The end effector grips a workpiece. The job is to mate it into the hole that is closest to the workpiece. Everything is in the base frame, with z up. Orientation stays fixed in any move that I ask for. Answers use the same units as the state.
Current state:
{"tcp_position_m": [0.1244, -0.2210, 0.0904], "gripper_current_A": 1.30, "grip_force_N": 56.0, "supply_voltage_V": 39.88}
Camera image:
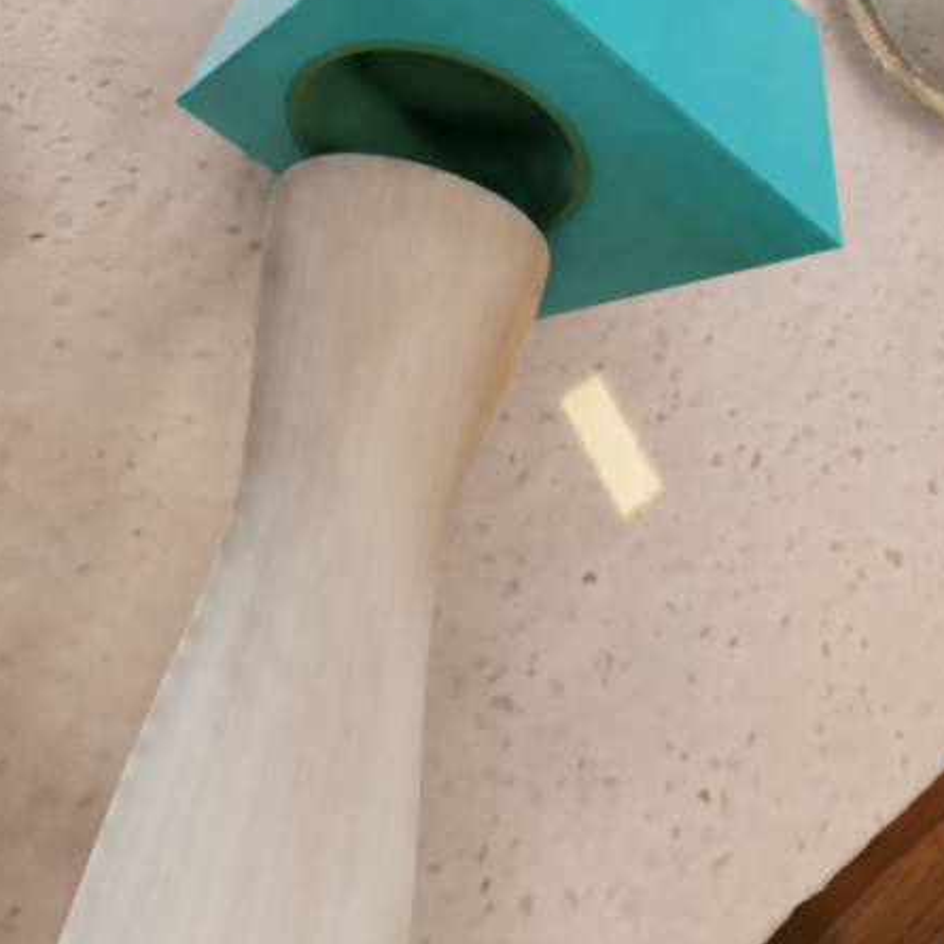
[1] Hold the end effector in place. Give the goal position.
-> [0.1244, -0.2210, 0.0904]
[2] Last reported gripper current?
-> 1.30 A
